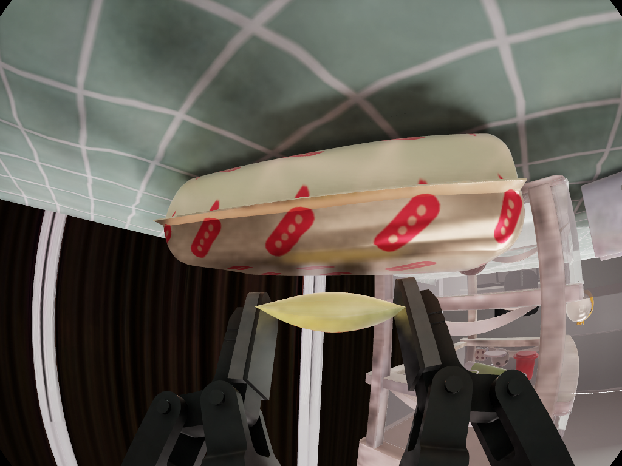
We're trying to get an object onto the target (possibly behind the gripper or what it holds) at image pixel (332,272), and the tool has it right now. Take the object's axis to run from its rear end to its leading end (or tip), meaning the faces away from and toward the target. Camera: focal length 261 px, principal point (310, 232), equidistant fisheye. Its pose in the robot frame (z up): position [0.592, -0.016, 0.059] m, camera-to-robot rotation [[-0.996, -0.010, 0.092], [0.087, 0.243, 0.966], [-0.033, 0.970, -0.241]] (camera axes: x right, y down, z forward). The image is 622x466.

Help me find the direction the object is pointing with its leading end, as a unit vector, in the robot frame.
[0.01, 0.14, -0.99]
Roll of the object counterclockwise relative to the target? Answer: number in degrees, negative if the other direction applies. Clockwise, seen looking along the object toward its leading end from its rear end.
-9
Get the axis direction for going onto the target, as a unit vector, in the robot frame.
[0.00, 0.00, -1.00]
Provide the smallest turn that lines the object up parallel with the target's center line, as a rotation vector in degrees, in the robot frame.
[-8, 0, 0]
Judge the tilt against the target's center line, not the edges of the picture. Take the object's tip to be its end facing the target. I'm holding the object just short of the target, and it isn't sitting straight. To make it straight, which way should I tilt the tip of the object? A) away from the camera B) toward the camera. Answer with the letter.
B
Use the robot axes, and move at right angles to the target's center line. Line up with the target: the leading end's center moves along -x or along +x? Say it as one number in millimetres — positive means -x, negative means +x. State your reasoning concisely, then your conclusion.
Move right ≈ -0.3 mm, along [-1.00, 0.00, 0.00]
Move to the far side ≈ 19.1 mm, along [0.00, 1.00, 0.00]
x: -0.3 × -1.0 + 19.1 × 0.0 = 0.3 mm
Answer: -0.3
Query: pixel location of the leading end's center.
(333, 293)
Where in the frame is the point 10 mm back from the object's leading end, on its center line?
(332, 319)
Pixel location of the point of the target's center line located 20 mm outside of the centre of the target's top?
(331, 315)
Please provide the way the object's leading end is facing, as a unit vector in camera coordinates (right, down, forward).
[0.04, -0.93, 0.37]
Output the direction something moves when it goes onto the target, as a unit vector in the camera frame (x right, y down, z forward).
[0.03, -0.97, 0.24]
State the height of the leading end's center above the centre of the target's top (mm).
10.0
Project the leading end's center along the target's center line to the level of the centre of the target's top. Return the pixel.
(333, 267)
